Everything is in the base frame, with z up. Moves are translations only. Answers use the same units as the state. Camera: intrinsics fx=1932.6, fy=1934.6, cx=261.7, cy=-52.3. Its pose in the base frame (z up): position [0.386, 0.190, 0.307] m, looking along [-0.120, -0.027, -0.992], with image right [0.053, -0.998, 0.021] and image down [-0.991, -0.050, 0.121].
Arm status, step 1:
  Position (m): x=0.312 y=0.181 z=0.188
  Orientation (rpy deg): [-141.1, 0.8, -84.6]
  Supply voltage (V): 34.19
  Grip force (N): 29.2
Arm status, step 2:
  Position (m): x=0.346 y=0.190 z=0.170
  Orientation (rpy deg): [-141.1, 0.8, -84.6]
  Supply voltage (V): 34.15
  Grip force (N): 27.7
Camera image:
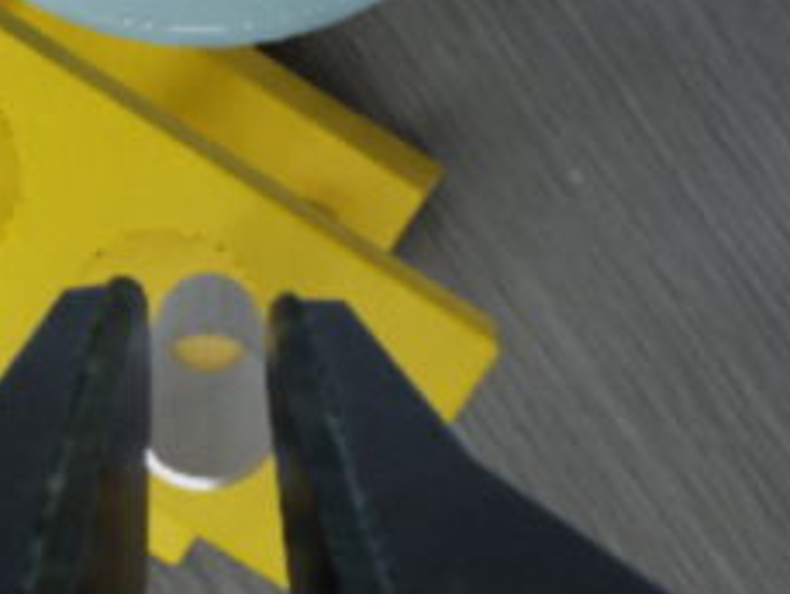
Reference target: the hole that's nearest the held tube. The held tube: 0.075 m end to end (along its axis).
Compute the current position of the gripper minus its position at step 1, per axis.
x=0.034 y=0.009 z=-0.018
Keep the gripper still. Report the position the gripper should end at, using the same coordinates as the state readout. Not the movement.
x=0.346 y=0.190 z=0.170
